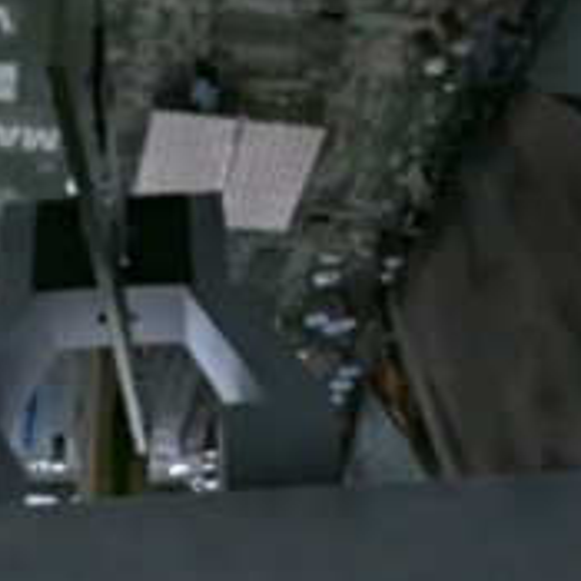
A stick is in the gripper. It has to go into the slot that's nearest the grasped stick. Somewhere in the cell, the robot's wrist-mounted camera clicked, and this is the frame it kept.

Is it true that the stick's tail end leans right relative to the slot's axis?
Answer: no
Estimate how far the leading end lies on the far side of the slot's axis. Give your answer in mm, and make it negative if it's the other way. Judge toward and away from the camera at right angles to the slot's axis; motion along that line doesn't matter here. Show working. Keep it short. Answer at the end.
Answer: Leading end at (143, 384), slot at (121, 445)
Gap along the axis ≈ 33.3 mm
Pushed straight in, it lands at (123, 455)
Its miss has a component of 9.4 px toward the camera
Scale that way ≈ 3.6 px/mm
Offset = 9.4 / 3.6 = 2.6 mm
=> -2.6
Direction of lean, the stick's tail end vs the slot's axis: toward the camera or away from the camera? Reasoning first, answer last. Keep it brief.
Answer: Leading end at (143, 384)
50 mm back along its center line: (126, 295)
If it were straight, that would be at (184, 241)
The difference has a component of 58.5 px toward the camera
At about 4.15 px/mm, that's 58.5 / 4.15 = 14.1 mm
Its tail end leans asin(14.1 / 50) = 16° that way, so its leading end points away from the camera
=> toward
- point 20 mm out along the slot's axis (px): (133, 404)
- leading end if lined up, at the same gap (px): (141, 374)
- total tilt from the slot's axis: 19°
